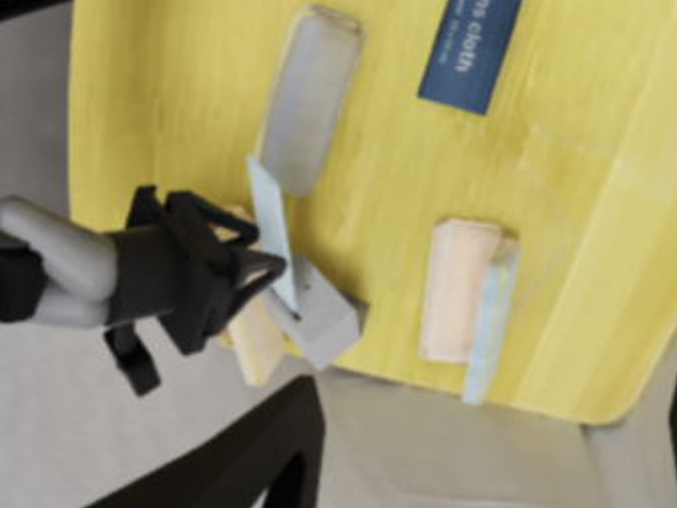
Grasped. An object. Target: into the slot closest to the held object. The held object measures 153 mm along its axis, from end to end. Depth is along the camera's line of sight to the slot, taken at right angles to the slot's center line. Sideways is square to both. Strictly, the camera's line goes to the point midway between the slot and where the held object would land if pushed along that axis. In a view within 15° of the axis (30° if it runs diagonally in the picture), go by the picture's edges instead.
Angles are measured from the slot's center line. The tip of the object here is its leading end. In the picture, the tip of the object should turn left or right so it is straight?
right
